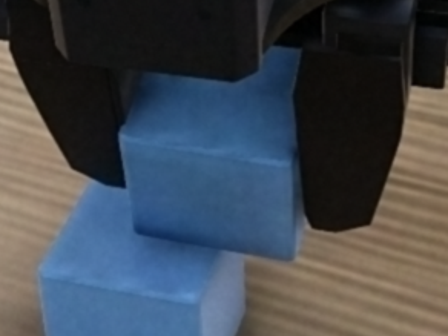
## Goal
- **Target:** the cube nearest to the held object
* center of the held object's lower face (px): [232, 186]
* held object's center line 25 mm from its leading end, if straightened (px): [231, 68]
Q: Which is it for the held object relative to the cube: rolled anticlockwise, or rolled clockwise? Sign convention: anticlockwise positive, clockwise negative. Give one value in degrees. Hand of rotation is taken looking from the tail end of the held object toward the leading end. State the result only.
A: 0
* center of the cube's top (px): [141, 233]
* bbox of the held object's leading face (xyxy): [131, 115, 330, 265]
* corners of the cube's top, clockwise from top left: [90, 175], [243, 200], [198, 299], [34, 268]
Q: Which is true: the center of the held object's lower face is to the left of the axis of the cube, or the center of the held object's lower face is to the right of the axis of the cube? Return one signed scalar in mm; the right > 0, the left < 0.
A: +16
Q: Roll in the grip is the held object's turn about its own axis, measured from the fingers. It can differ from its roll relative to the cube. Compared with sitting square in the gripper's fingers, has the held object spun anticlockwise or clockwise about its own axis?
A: clockwise
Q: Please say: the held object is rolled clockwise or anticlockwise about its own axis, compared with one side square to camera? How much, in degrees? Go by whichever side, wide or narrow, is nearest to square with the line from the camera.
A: clockwise, 19 degrees
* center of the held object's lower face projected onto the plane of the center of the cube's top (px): [232, 206]
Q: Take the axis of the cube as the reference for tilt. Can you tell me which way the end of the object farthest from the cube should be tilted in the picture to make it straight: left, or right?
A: Right
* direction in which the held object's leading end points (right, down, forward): [0.15, 0.68, 0.71]
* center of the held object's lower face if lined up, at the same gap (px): [140, 214]
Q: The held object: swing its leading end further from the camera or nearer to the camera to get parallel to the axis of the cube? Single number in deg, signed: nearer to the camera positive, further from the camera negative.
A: +16
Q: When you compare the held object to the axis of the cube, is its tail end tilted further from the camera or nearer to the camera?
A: nearer
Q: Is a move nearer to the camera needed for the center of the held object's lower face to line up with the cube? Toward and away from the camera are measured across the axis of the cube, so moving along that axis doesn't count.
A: yes
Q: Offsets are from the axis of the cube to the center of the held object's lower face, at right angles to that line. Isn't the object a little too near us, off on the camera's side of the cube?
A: No
